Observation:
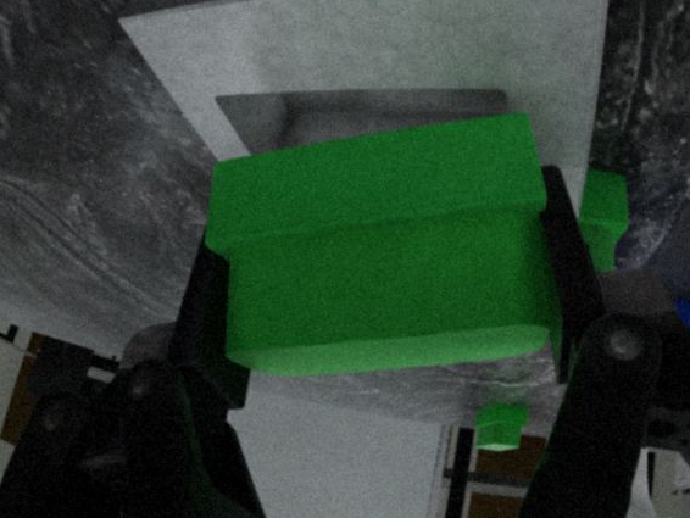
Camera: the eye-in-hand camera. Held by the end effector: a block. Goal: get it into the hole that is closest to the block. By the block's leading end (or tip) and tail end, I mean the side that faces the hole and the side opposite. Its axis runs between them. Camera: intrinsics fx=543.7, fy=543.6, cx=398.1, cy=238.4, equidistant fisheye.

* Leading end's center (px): x=379, y=175
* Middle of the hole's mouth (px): x=364, y=139
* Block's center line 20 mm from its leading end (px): x=383, y=263
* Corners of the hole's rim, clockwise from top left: x=212, y=96, x=506, y=89, x=510, y=186, x=266, y=177
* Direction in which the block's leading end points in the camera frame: [-0.06, -0.91, 0.41]
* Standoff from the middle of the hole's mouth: 10 mm
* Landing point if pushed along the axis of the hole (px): x=388, y=138
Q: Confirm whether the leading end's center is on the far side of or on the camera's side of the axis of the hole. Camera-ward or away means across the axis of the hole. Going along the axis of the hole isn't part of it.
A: Camera's side
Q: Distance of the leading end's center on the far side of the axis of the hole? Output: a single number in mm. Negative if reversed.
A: -3
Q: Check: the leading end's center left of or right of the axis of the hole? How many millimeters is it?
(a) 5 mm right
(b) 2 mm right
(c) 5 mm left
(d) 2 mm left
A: a
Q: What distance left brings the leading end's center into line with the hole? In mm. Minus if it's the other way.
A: 5
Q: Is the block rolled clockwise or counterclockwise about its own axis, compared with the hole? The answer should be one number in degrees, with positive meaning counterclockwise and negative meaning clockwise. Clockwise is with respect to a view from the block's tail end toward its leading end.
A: -1
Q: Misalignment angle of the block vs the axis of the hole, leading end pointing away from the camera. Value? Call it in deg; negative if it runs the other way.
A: -1
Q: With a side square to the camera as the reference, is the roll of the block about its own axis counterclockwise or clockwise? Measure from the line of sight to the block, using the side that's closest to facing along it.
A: Counterclockwise
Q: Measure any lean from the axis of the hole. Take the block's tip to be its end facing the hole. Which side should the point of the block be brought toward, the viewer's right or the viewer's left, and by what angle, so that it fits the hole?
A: The viewer's right, 14°
